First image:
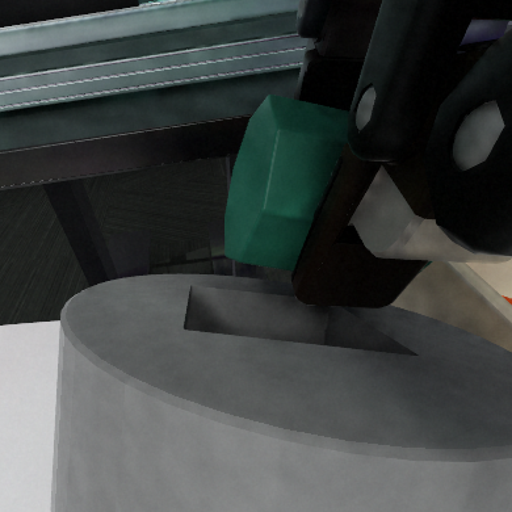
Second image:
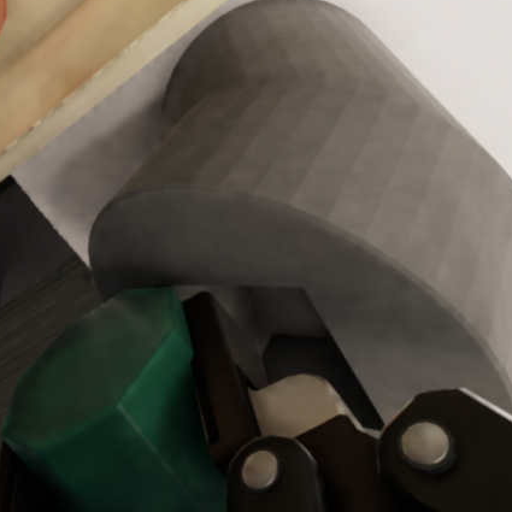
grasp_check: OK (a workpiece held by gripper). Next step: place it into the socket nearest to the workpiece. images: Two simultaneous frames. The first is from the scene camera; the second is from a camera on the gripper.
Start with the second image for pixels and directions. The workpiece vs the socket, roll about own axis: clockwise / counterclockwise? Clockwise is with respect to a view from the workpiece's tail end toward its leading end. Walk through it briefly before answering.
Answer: Across its leading end, its midline runs from [147, 286] to [250, 426]
Matched to the socket, that would run from [154, 287] to [242, 424]
So it's rolled about 7° counterclockwise
So: Counterclockwise

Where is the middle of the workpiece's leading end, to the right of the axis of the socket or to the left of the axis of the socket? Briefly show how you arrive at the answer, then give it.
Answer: Leading end at [200, 359], socket at [264, 354]
Gap along the axis ≈ 9.0 mm
Pushed straight in, it lands at [219, 325]
Its miss has a component of 53.1 px left
Scale that way ≈ 4.86 px/mm
Offset = 53.1 / 4.86 = 10.9 mm
So: Left

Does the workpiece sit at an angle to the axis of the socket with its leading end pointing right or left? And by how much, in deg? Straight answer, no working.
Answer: Right, 5°
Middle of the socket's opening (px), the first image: [275, 311]
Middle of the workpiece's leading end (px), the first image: [306, 272]
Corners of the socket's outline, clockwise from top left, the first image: [190, 285], [332, 300], [420, 356], [180, 329]
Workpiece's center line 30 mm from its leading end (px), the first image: [330, 152]
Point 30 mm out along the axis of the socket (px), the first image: [294, 180]
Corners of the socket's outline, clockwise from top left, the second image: [151, 283], [302, 287], [392, 434], [237, 401]
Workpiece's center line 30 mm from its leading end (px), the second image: [110, 486]
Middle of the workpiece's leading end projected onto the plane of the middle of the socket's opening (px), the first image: [301, 307]
